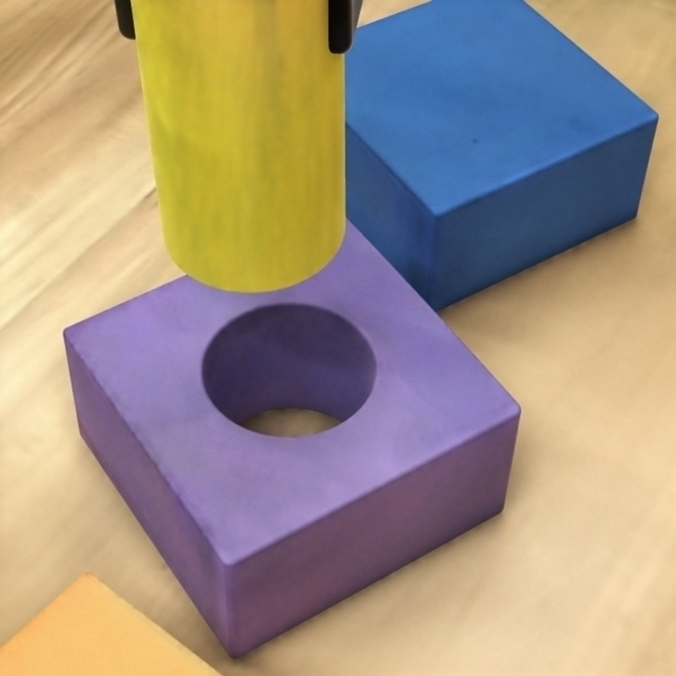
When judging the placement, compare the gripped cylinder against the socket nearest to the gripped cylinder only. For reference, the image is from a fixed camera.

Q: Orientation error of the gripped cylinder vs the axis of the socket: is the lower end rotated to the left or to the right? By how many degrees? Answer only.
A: 2° right

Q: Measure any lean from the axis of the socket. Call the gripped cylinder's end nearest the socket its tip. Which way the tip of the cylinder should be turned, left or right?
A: It should be turned to the left.

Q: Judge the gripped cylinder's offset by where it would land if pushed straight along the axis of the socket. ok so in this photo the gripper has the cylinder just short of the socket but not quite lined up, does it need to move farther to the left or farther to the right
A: farther to the right

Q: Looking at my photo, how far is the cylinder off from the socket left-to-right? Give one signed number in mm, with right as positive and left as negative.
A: -7.1 mm

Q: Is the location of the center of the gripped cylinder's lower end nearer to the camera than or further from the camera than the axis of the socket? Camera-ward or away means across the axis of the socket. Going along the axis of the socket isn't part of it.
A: further

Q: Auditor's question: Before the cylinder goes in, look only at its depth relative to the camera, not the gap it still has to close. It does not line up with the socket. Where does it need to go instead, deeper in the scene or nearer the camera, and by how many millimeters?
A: Nearer the camera, 8.7 mm

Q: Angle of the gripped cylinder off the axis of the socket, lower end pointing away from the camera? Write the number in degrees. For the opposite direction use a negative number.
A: 0

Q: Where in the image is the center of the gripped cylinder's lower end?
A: [254, 228]

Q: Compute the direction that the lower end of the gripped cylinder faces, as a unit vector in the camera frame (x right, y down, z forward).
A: [0.01, 0.66, 0.75]

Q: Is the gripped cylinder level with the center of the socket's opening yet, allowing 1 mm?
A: no

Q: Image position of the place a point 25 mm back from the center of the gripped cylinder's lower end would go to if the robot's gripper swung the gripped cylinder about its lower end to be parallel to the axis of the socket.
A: [251, 137]

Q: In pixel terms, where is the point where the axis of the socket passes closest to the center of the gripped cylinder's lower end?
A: [289, 257]

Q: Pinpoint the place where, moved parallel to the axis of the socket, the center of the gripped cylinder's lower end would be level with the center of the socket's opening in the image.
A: [257, 338]
